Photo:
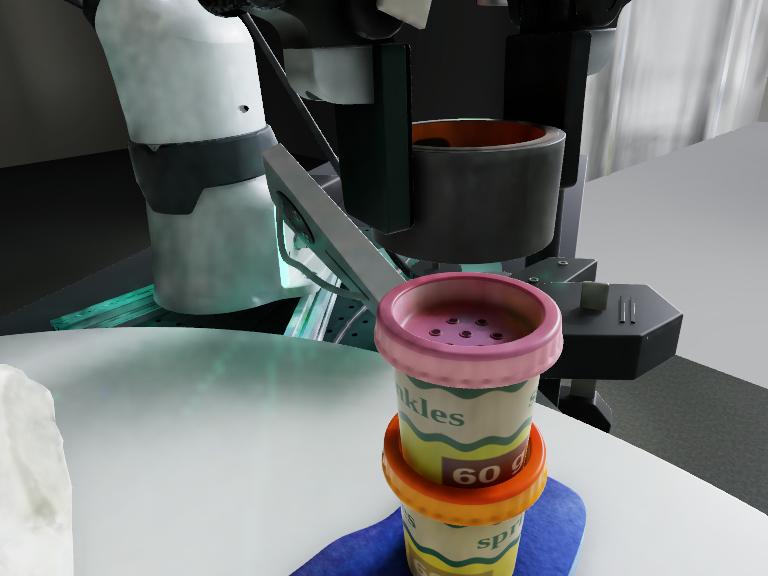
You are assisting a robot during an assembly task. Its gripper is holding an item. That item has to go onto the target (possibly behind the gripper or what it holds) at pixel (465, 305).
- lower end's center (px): (460, 231)
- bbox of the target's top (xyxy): [376, 269, 560, 353]
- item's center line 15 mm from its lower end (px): (462, 174)
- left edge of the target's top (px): (375, 304)
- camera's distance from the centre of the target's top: 14.6 cm
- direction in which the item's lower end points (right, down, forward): [0.04, 0.90, 0.44]
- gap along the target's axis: 20 mm
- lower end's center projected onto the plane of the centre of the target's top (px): (460, 299)
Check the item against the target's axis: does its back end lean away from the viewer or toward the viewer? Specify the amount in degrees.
1 deg toward
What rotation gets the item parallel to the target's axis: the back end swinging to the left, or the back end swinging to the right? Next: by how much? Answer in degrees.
1 deg left
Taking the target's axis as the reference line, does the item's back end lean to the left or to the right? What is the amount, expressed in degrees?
1 deg right
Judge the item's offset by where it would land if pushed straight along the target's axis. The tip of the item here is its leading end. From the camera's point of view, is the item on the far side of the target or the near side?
The far side
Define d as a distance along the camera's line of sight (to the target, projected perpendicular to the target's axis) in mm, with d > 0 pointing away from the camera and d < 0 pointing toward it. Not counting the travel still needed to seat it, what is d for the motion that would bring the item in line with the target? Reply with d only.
-3
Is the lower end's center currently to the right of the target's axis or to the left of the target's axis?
left
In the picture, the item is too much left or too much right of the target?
Too much left
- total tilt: 2 deg
